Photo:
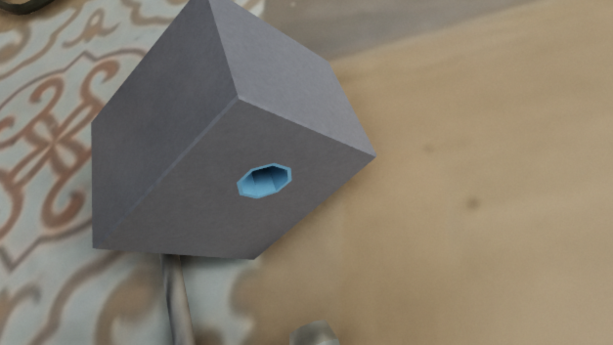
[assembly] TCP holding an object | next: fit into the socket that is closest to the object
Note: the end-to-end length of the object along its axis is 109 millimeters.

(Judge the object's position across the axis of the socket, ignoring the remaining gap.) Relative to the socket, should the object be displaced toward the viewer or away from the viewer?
Toward the viewer

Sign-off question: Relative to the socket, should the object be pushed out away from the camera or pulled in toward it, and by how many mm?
In toward the camera, 9.8 mm

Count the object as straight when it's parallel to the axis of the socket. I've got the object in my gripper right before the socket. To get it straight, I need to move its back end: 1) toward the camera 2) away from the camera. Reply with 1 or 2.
1

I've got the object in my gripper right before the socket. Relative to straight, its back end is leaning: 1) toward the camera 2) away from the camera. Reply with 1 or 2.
2
